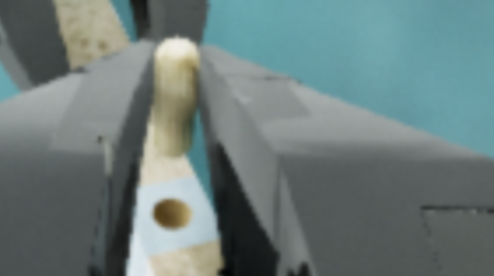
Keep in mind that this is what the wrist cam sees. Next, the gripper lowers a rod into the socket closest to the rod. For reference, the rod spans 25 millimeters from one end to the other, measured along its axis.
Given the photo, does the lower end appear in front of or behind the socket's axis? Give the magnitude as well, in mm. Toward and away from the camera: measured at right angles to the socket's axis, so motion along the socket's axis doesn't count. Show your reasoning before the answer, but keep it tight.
Lower end at x=172, y=146, socket at x=172, y=213
Gap along the axis ≈ 13.7 mm
Pushed straight in, it lands at x=170, y=195
Its miss has a component of 18.6 px away from the viewer
Scale that way ≈ 3.84 px/mm
Offset = 18.6 / 3.84 = 4.8 mm
Answer: 4.8 mm behind
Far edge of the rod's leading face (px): x=173, y=132
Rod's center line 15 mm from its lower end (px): x=175, y=89
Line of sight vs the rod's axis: 44°
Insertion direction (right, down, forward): [0.00, 0.82, 0.57]
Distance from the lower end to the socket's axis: 4.9 mm
